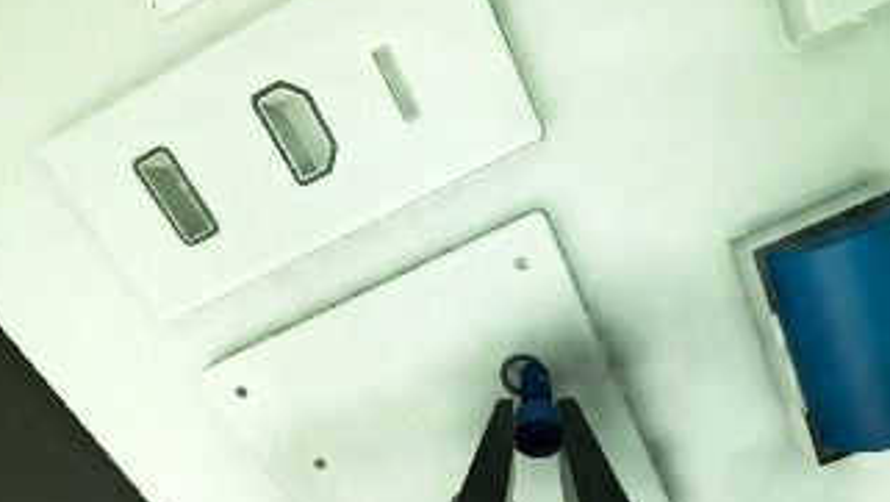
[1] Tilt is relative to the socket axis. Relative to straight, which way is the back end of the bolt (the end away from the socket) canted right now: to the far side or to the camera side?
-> Far side

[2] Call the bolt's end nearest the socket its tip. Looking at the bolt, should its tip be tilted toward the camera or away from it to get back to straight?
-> away

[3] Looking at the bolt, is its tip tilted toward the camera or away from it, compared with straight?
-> toward

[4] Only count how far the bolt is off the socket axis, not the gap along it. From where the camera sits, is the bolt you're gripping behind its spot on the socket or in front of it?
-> In front

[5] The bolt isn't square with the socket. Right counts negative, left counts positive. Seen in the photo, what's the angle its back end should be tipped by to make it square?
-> 5°

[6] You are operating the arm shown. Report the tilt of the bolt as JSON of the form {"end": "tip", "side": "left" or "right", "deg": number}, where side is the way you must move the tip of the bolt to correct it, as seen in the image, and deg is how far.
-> {"end": "tip", "side": "right", "deg": 5}

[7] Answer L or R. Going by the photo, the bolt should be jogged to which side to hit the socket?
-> L
